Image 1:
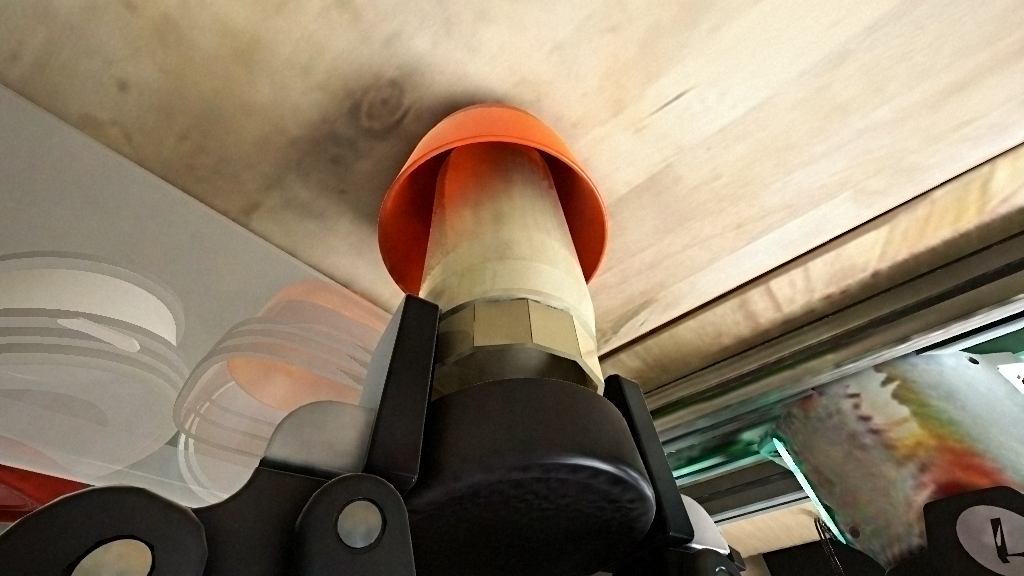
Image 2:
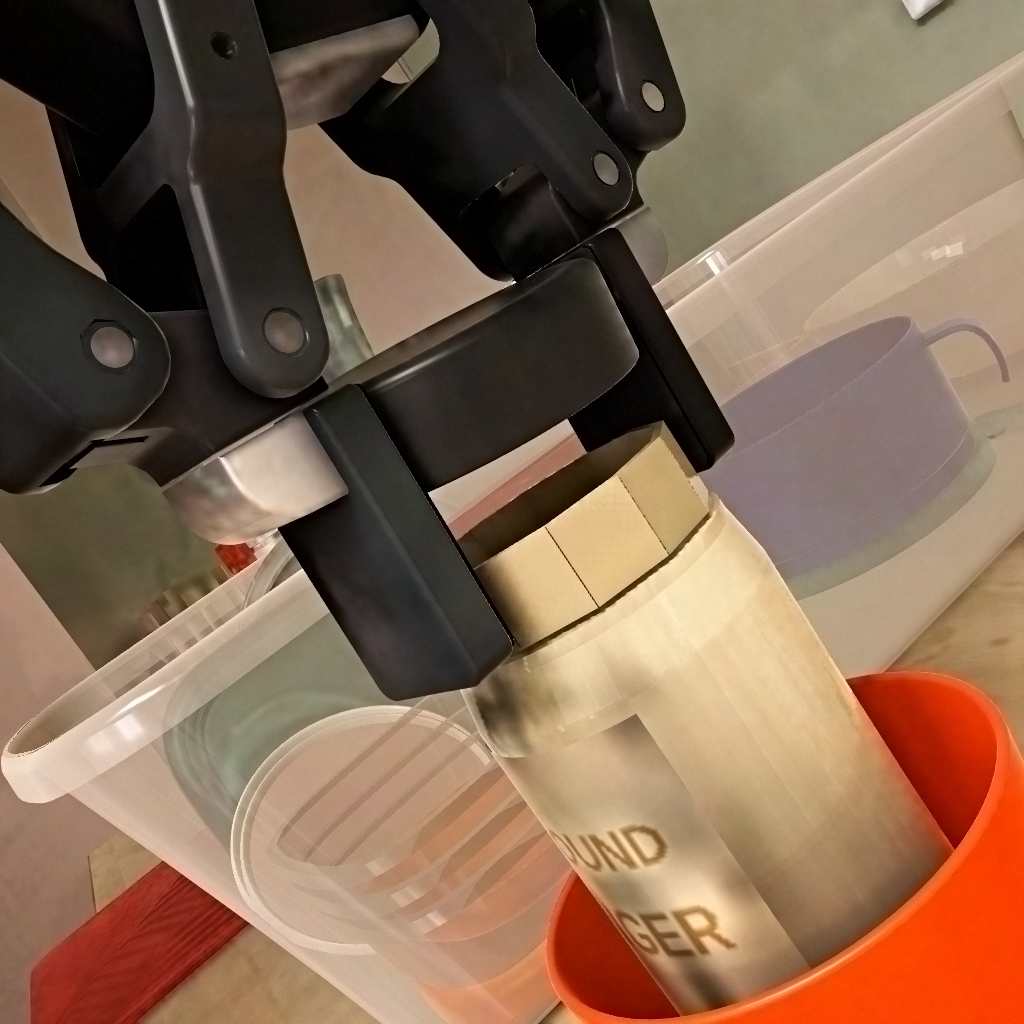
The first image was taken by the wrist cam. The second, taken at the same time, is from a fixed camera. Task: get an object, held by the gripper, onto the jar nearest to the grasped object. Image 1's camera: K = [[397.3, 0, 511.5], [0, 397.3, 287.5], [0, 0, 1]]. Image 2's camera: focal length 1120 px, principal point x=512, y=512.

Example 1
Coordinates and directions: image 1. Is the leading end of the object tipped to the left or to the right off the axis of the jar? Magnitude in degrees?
3.0° left
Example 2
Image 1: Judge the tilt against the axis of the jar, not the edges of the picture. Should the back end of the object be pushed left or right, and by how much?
Left, 3.0°
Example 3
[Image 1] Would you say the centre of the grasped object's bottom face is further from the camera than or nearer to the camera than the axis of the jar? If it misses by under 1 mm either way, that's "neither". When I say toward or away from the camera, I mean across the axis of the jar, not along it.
neither
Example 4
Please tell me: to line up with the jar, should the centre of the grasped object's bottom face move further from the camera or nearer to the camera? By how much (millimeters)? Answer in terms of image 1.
0 mm
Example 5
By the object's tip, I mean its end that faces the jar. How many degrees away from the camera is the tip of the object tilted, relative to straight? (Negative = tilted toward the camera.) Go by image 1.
6.5°
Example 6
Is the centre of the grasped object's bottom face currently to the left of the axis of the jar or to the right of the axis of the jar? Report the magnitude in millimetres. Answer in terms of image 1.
0 mm
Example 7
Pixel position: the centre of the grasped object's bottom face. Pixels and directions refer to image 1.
x=509, y=460
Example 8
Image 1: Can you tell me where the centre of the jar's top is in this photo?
x=508, y=406
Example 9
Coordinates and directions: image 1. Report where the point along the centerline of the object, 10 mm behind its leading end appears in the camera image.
x=514, y=511
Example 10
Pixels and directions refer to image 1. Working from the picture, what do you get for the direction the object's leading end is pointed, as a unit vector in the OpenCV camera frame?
[-0.10, -0.57, 0.82]
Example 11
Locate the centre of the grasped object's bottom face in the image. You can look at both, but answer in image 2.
x=481, y=436
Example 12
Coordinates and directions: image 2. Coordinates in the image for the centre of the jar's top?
x=531, y=506
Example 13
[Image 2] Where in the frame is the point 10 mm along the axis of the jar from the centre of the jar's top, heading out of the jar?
x=491, y=446
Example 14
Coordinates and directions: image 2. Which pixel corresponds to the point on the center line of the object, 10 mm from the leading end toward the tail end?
x=446, y=371
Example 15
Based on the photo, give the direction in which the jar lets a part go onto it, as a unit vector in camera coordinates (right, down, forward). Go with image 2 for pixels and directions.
[0.55, 0.82, 0.13]
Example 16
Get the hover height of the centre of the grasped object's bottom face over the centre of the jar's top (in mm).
12
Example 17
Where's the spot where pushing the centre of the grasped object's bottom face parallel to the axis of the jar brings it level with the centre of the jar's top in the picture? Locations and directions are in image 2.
x=529, y=507
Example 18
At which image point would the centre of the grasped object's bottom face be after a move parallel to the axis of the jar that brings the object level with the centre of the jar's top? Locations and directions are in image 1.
x=507, y=407
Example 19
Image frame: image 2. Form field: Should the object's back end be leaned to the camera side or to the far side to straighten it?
The back end should be leaned 4.8° to the far side.
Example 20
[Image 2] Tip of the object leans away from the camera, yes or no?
Yes
